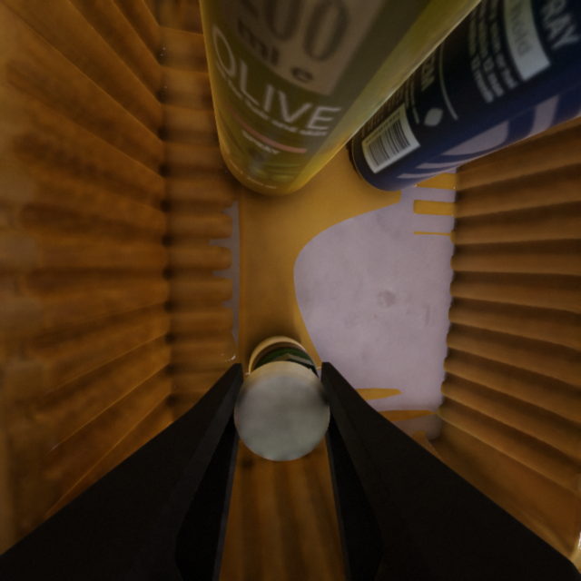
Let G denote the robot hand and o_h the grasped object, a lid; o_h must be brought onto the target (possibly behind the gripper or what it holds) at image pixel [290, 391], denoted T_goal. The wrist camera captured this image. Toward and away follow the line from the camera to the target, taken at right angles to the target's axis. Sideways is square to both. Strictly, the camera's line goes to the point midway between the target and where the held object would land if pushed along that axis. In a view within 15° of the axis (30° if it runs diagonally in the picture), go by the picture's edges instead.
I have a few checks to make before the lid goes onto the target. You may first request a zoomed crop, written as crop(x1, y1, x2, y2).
crop(180, 320, 360, 500)
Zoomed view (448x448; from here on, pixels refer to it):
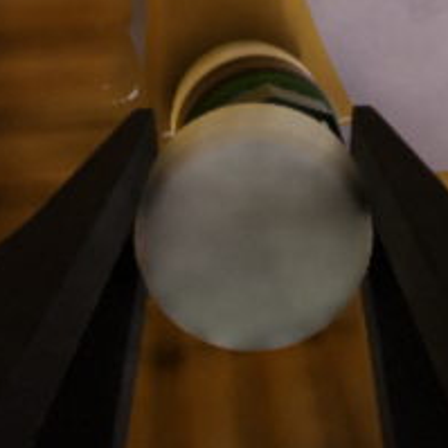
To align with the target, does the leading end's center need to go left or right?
Right
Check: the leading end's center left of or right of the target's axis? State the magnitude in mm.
4.4 mm left
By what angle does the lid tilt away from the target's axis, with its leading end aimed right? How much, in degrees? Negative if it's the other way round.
11
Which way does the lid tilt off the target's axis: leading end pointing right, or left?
Right
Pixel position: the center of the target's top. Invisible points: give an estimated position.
(274, 179)
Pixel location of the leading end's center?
(254, 208)
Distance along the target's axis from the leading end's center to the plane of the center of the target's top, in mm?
7.9 mm
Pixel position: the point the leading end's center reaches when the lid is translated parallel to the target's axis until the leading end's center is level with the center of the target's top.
(245, 183)
